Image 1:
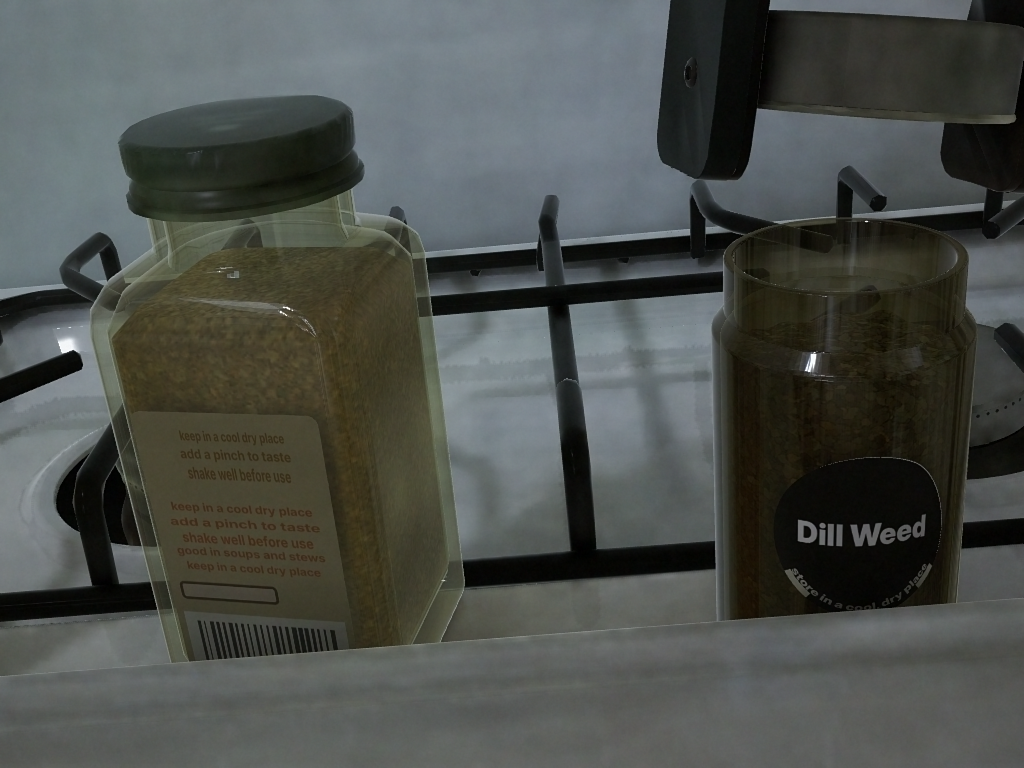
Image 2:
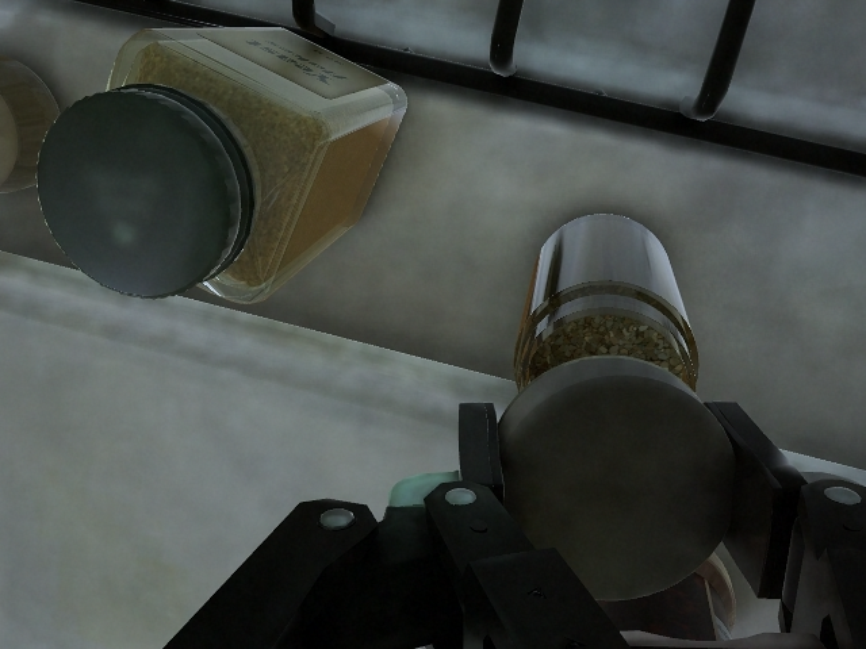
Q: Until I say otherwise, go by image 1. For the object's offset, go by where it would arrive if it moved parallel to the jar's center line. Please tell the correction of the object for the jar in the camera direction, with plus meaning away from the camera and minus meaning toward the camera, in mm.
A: +4.6 mm
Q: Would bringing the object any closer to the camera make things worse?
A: Yes
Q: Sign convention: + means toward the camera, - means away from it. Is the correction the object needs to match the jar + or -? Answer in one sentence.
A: The correction is -.
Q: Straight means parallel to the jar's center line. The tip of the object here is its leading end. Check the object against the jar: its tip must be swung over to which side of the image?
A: Right
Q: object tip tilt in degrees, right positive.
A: -6
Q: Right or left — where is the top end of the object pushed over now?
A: It is pushed over to the right.
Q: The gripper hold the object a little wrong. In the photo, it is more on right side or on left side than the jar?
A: Right side
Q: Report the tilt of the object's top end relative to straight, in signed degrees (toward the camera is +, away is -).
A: -11°
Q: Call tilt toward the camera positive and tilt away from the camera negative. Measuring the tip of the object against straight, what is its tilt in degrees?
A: +11°
